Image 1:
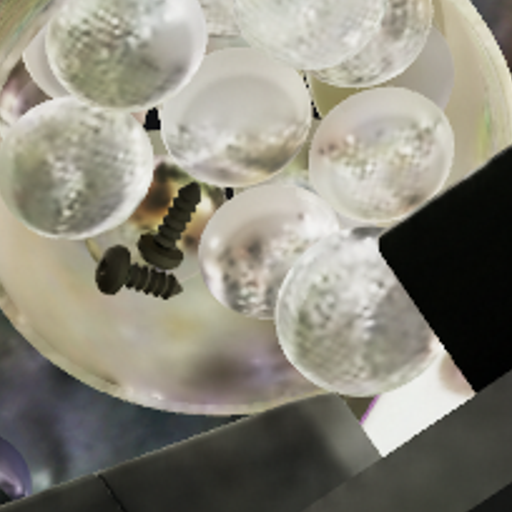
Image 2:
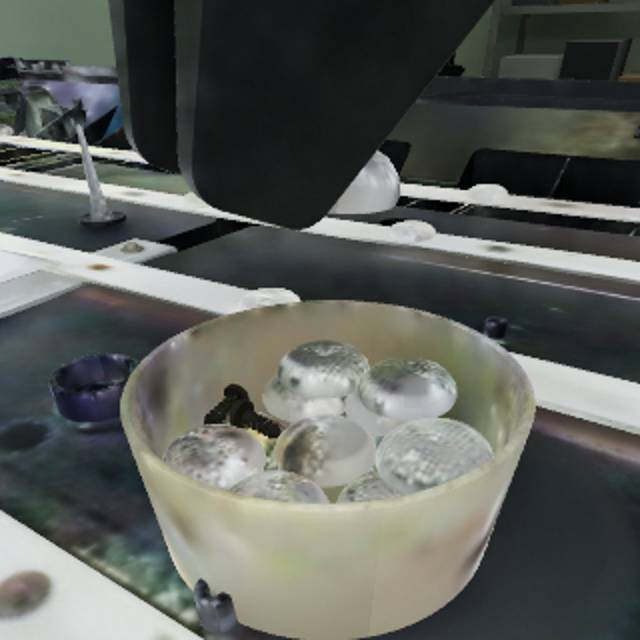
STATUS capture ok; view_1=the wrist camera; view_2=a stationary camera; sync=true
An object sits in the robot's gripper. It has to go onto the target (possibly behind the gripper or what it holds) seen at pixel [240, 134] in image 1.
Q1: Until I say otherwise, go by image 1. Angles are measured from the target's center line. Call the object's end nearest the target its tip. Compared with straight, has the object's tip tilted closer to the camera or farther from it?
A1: Farther from the camera.
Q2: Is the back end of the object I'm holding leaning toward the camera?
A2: Yes.
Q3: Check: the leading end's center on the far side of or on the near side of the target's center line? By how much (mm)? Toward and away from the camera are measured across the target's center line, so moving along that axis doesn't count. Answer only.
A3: 2 mm to the far side
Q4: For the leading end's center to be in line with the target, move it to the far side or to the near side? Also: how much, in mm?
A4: 2 mm to the near side
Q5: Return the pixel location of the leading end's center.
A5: [364, 305]
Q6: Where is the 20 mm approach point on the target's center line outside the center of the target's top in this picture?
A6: [266, 240]
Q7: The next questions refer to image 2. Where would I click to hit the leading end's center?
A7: [318, 194]
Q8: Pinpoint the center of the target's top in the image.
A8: [325, 431]
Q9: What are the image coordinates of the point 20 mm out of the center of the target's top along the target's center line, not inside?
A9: [324, 291]
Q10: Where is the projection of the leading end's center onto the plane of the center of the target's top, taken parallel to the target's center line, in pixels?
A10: [321, 460]
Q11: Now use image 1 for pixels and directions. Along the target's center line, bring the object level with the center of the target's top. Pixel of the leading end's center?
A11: [309, 128]
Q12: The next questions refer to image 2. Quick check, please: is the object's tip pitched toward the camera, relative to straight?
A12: Yes
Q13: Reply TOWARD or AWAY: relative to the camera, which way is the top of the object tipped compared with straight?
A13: AWAY
